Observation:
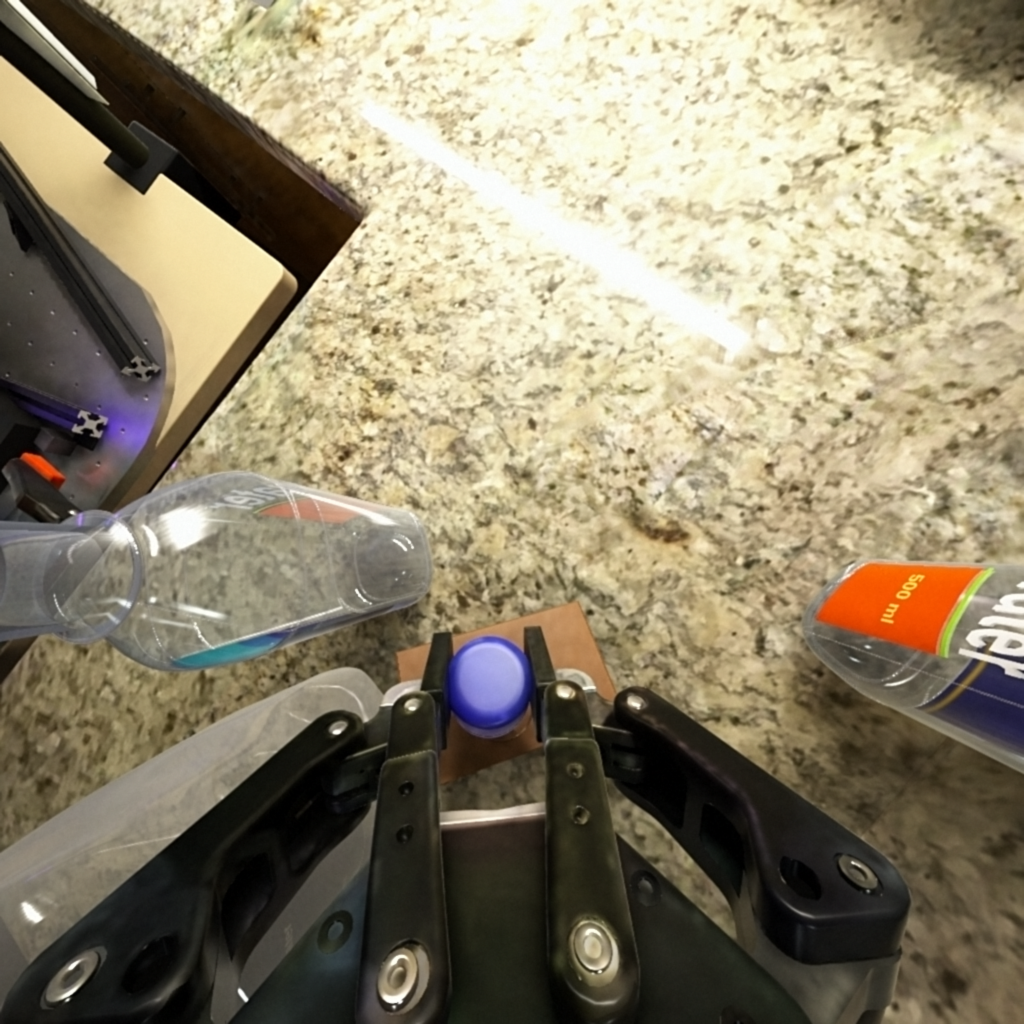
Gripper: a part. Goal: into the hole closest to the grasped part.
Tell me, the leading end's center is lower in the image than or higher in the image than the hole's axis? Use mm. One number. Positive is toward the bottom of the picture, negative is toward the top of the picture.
+0.7
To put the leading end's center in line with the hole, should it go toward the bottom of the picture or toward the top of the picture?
Up
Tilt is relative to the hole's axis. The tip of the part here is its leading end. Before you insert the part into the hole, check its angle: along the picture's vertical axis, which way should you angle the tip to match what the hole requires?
Up
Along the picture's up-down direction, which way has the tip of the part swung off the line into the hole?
Downward
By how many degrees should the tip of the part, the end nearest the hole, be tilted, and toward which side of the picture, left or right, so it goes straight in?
3.6° to the left
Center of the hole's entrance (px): x=500, y=699
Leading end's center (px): x=490, y=691
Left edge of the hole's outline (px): x=465, y=698
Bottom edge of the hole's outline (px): x=500, y=741
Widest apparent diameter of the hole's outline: 79 px
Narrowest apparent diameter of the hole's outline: 71 px
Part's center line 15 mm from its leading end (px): x=489, y=682
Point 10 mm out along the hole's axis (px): x=502, y=696
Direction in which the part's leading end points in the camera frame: [-0.04, 0.60, 0.80]
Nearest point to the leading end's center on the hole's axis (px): x=506, y=689
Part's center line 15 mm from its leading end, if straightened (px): x=492, y=685
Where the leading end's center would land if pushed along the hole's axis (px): x=486, y=700
